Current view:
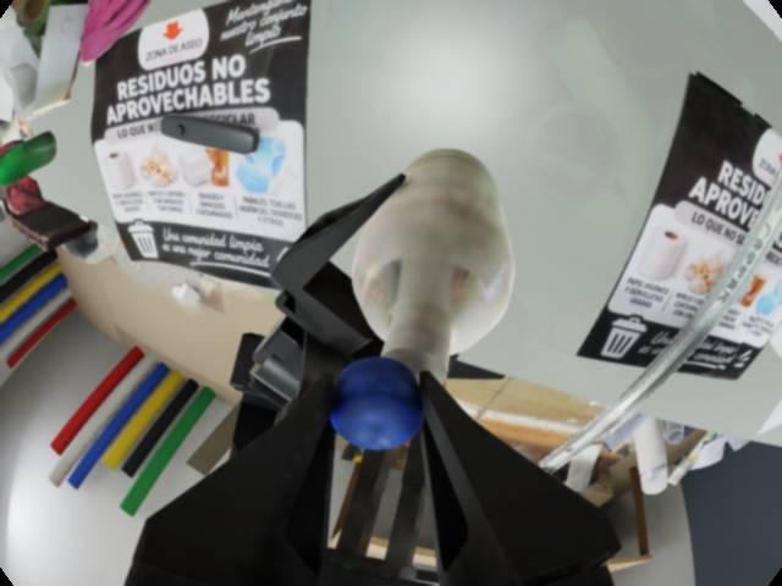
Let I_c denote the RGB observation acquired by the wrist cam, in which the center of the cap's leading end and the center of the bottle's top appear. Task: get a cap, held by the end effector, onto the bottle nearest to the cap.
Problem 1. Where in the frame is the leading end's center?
[376, 392]
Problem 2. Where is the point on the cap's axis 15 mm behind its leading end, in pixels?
[377, 421]
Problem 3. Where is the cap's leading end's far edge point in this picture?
[372, 422]
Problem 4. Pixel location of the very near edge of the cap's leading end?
[382, 356]
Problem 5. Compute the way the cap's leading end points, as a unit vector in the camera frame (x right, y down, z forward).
[-0.04, -0.33, 0.94]
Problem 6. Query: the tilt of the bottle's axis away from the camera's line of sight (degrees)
51 degrees
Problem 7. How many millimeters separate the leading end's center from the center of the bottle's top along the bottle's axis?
8.9 mm
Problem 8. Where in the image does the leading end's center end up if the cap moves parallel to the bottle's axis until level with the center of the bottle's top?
[383, 372]
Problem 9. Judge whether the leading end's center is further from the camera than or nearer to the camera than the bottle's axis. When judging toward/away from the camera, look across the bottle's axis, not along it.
Further
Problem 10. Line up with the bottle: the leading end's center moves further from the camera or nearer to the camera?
Nearer
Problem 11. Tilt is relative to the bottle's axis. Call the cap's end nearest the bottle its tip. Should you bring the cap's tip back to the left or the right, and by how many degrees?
The right, 11°
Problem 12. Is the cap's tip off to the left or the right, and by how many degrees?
The left, 11°
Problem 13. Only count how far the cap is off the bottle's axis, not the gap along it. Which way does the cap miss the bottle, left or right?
left
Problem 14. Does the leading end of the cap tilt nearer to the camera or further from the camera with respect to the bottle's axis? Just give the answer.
Further
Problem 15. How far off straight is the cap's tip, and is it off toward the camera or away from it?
20°, away from the camera
